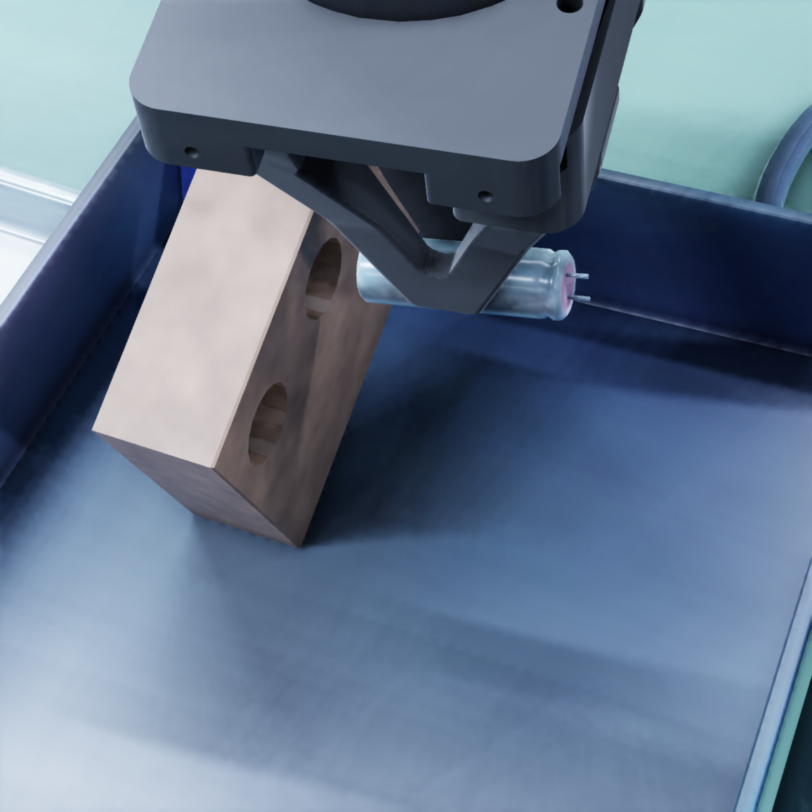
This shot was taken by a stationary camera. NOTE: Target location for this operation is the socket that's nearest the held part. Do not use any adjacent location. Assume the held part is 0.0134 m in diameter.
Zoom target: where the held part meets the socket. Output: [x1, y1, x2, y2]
[290, 70, 700, 480]
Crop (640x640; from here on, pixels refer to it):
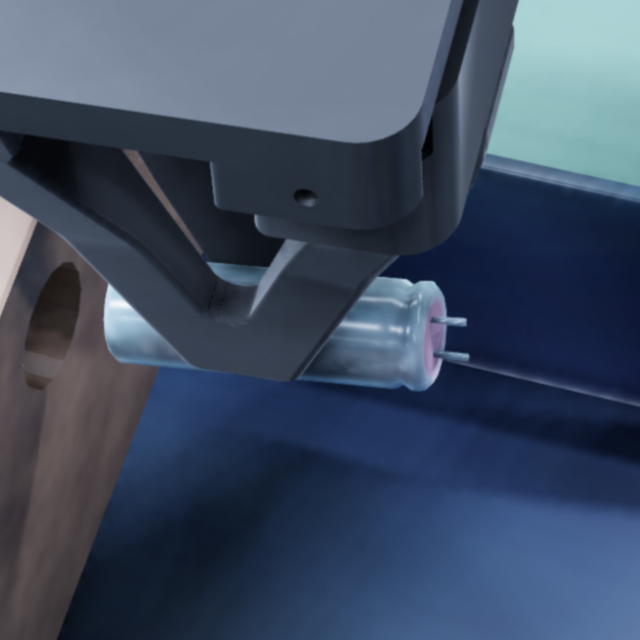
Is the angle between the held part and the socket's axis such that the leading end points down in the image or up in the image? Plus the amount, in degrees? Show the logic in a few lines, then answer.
Leading end at (120, 308)
30 mm back along its center line: (350, 329)
If it were straight, that would be at (343, 371)
The difference has a component of 42.5 px up in the image
At about 8.16 px/mm, that's 42.5 / 8.16 = 5.2 mm
Its tail end leans asin(5.2 / 30) = 10° that way, so its leading end points down in the image
So: down, 10 deg
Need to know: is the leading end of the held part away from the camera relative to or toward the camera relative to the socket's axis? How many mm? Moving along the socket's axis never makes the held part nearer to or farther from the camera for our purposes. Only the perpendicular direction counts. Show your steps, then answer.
Leading end at (120, 308), socket at (52, 326)
Gap along the axis ≈ 10.4 mm
Pushed straight in, it lands at (44, 287)
Its miss has a component of 18.0 px toward the camera
Scale that way ≈ 2.69 px/mm
Offset = 18.0 / 2.69 = 6.7 mm
So: toward, 6.7 mm
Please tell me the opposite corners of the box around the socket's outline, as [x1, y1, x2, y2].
[23, 262, 80, 391]
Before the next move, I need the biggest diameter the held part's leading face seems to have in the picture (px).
108 px
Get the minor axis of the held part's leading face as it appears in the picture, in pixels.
35 px
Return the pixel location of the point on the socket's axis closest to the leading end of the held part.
(126, 347)
